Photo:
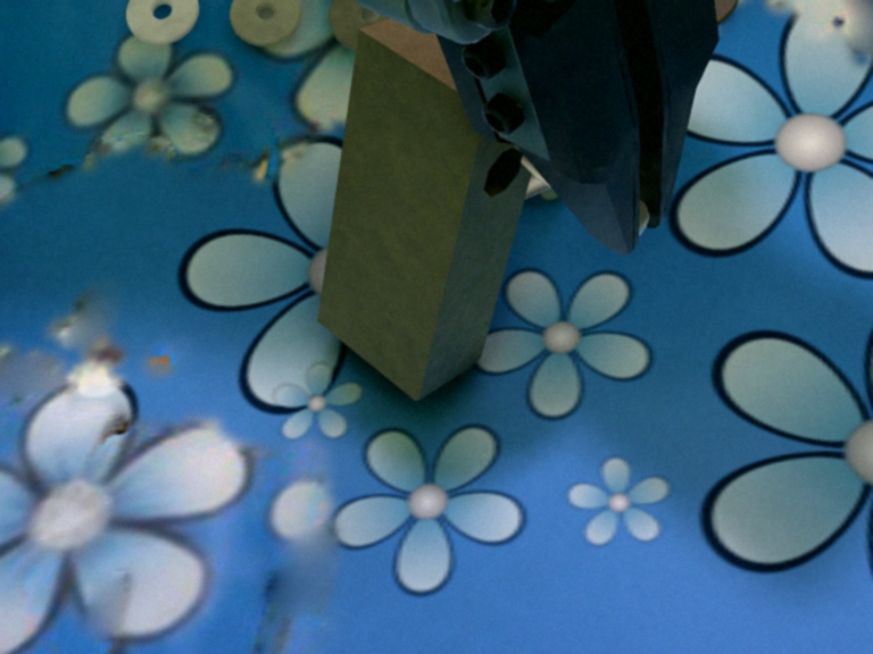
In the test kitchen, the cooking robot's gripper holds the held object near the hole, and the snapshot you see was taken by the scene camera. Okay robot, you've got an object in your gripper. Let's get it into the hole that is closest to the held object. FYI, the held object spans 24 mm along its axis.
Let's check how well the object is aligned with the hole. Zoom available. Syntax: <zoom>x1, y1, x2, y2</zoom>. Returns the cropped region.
<zoom>450, 30, 710, 290</zoom>
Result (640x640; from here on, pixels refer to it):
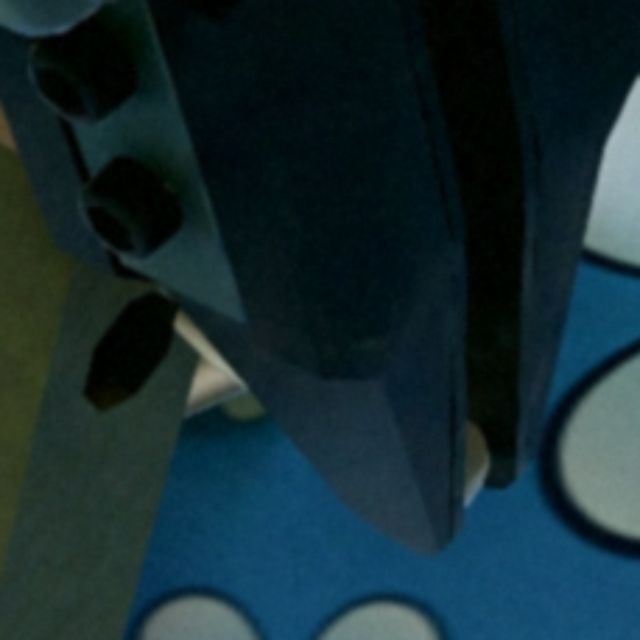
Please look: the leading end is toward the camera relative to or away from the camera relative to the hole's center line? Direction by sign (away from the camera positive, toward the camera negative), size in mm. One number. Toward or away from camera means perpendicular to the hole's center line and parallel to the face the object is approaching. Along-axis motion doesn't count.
-1.1
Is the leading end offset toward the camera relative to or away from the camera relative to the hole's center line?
Toward
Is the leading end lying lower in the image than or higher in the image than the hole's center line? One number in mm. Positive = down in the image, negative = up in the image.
-4.4
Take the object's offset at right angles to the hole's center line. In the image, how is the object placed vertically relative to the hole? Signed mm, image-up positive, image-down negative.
+4.4 mm
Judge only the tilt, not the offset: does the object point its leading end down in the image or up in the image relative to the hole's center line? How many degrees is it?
0°
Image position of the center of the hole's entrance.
[132, 349]
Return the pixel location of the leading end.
[190, 310]
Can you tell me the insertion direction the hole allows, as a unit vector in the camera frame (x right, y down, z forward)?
[-0.72, -0.55, 0.43]
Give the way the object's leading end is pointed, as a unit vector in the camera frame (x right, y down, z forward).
[-0.73, -0.55, 0.41]
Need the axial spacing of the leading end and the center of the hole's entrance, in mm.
2.6 mm
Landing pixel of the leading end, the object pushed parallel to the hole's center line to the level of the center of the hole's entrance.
[161, 291]
